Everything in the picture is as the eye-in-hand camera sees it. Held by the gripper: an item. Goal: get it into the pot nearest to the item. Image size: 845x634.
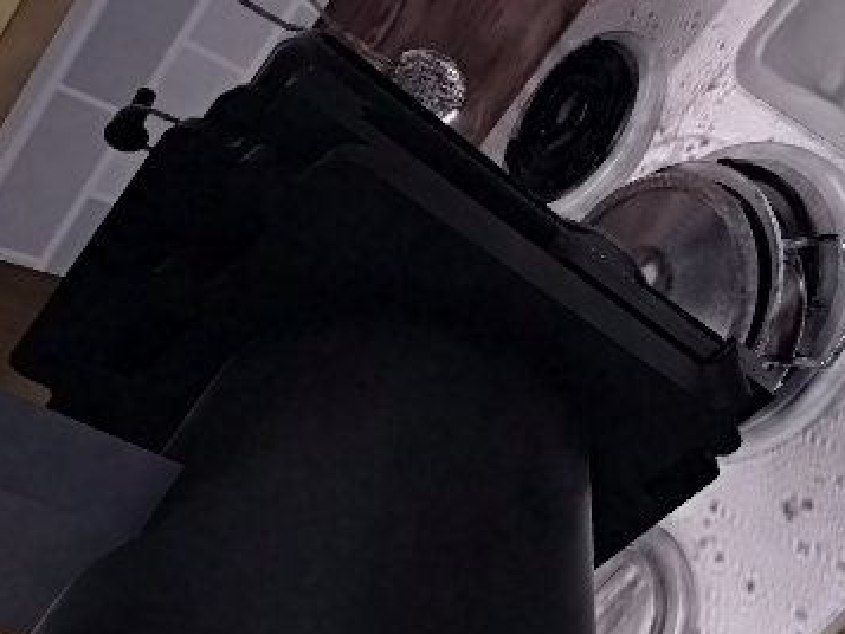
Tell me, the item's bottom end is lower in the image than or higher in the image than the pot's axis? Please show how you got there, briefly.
Leading end at (633, 298), pot at (650, 291)
Gap along the axis ≈ 6.4 mm
Pushed straight in, it lands at (645, 303)
Its miss has a component of 13.4 px down in the image
Scale that way ≈ 2.91 px/mm
Offset = 13.4 / 2.91 = 4.6 mm
Final answer: Lower
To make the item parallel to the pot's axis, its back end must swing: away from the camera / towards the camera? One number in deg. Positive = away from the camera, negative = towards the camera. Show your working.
If it were straight, the item would be seen about 47° from end-on
It's seen about 44° from end-on
Its back end leans 47 - 44 = 3° towards the camera, so its leading end points away from the camera
Final answer: 3
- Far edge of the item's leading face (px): (556, 258)
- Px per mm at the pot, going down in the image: 2.9
